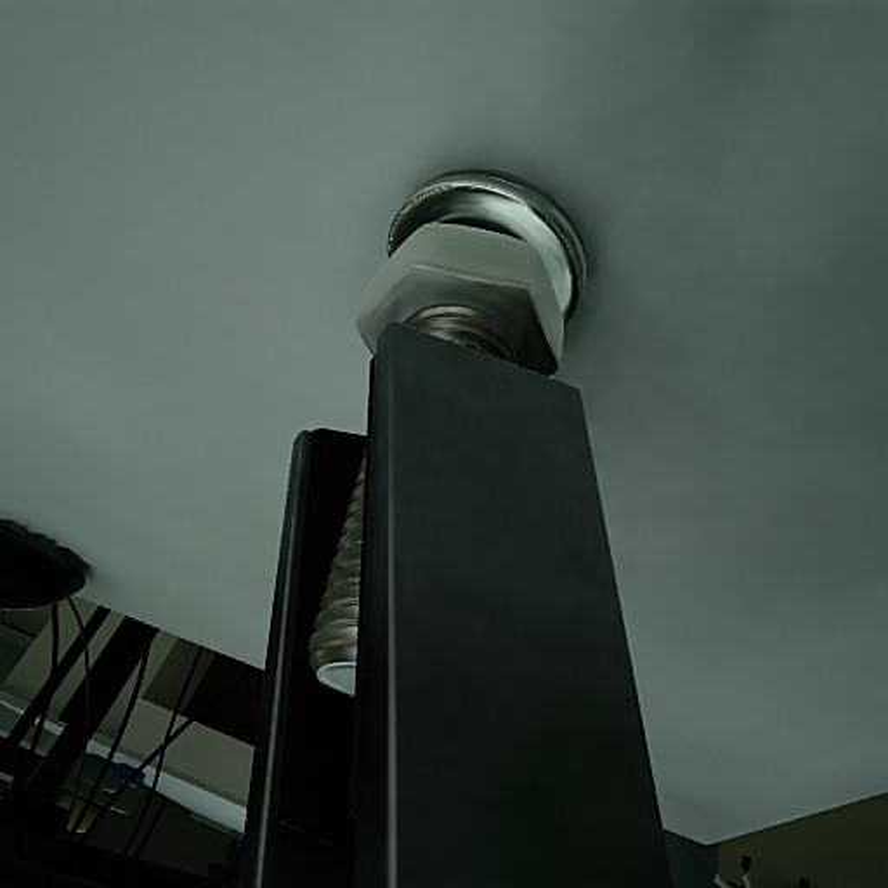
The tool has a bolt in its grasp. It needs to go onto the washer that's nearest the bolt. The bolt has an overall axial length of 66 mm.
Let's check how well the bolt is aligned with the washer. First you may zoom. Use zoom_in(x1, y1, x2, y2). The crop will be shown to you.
zoom_in(360, 110, 730, 480)
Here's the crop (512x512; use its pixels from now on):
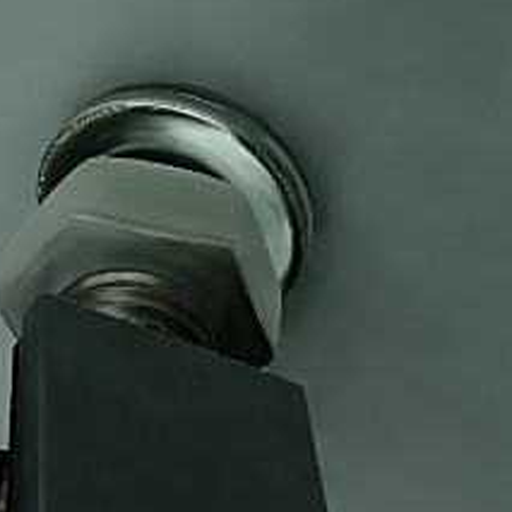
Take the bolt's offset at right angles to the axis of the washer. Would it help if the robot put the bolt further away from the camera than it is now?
Yes
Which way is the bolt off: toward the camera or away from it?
Toward the camera, 2 mm.
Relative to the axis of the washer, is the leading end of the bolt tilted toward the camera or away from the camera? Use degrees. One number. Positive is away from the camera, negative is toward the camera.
3.4
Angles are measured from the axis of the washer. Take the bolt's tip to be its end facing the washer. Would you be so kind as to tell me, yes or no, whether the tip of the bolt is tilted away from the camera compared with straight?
Yes
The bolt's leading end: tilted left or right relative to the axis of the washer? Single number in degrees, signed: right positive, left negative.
-9.9
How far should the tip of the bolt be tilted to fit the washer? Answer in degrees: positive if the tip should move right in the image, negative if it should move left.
+9.9°
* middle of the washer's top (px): (164, 231)
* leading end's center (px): (148, 262)
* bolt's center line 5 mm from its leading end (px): (142, 290)
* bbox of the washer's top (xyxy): [33, 102, 303, 334]
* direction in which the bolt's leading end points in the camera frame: [0.17, -0.79, 0.58]
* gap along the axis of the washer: 9 mm
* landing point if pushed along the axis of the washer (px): (170, 218)
